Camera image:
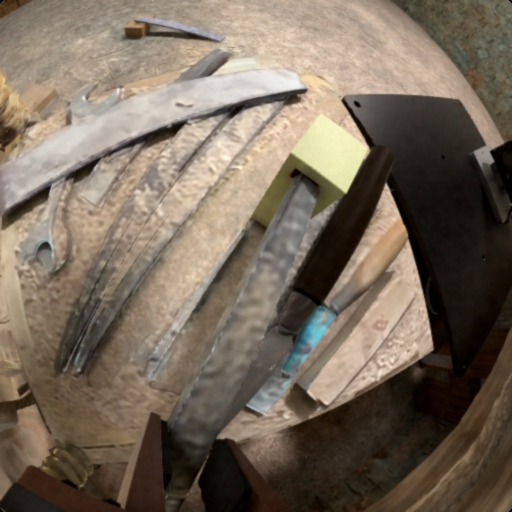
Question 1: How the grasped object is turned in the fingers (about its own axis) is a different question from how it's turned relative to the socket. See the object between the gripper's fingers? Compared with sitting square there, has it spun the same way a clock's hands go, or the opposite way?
It has spun the same way as a clock's hands, by 8.7°.
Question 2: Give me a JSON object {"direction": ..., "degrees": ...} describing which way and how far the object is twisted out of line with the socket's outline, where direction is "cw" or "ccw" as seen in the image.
{"direction": "cw", "degrees": 15.4}
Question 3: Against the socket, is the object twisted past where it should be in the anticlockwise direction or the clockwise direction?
clockwise
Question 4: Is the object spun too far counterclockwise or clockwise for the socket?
Clockwise
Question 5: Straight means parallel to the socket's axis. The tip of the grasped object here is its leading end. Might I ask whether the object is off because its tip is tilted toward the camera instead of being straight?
No
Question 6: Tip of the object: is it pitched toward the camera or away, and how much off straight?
Away, 3.0°
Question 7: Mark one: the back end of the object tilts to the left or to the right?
right
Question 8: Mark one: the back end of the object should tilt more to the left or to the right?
left
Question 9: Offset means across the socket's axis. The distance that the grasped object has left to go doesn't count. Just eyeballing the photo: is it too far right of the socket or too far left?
It's too far right.
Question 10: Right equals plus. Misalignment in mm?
2 mm
